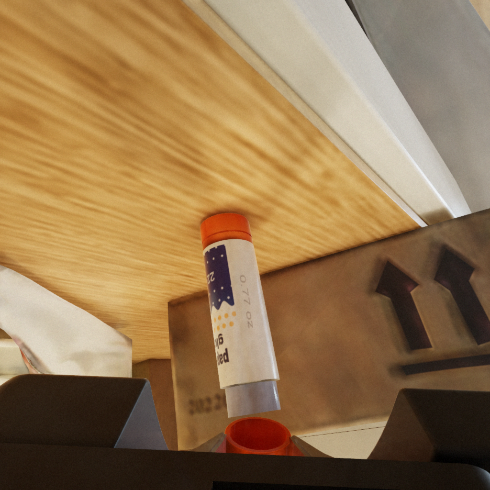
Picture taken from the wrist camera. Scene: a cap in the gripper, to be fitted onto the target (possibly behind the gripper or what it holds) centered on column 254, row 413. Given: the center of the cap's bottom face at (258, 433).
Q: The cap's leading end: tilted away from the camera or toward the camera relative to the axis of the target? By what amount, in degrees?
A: toward, 27°
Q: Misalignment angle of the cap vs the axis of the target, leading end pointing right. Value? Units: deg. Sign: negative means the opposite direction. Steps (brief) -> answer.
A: Leading end at (258, 433)
10 mm back along its center line: (256, 457)
If it were straight, that would be at (262, 461)
The difference has a component of 4.7 px left
At about 2.52 px/mm, that's 4.7 / 2.52 = 1.9 mm
Its rear end leans asin(1.9 / 10) = 11° that way, so its leading end points right
=> 11
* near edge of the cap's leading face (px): (257, 452)
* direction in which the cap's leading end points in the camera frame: [0.05, -1.00, -0.02]
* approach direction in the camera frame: [-0.14, -0.90, 0.42]
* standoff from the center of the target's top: 7.3 mm
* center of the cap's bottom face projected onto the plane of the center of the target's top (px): (255, 413)
